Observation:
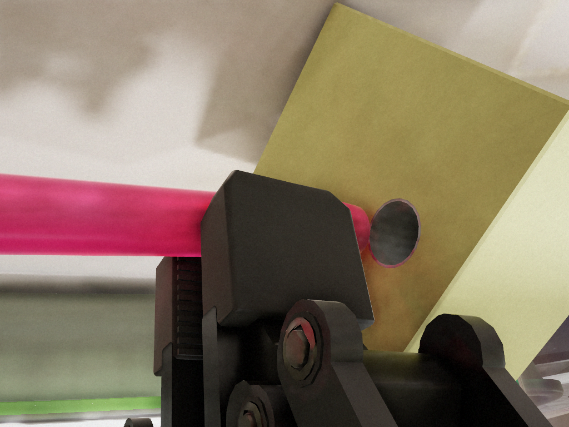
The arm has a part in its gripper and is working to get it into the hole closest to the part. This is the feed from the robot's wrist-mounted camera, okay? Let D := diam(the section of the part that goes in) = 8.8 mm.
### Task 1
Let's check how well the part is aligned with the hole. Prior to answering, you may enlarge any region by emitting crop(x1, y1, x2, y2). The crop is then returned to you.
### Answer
crop(270, 170, 440, 340)
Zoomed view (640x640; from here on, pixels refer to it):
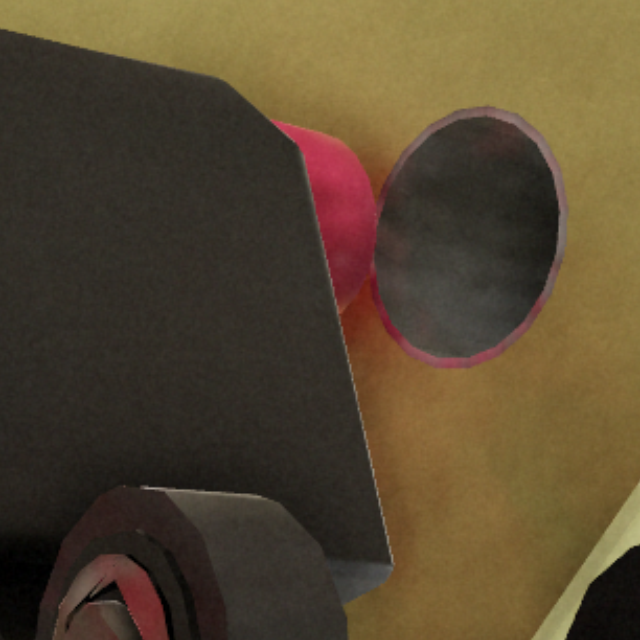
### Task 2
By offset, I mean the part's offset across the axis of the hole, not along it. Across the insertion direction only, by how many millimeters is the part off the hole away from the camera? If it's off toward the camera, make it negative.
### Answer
+6.3 mm
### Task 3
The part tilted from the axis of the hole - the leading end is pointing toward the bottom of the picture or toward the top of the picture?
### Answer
up
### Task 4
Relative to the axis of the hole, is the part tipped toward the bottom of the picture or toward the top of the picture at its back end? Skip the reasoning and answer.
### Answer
down
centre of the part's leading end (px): (334, 228)
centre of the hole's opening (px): (462, 236)
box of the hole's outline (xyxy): [375, 116, 558, 358]
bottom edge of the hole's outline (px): (432, 356)
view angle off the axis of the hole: 45 degrees
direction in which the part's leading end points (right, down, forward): [0.84, 0.05, 0.54]
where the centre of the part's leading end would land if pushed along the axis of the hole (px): (354, 233)
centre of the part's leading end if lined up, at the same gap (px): (442, 231)
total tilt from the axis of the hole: 8 degrees
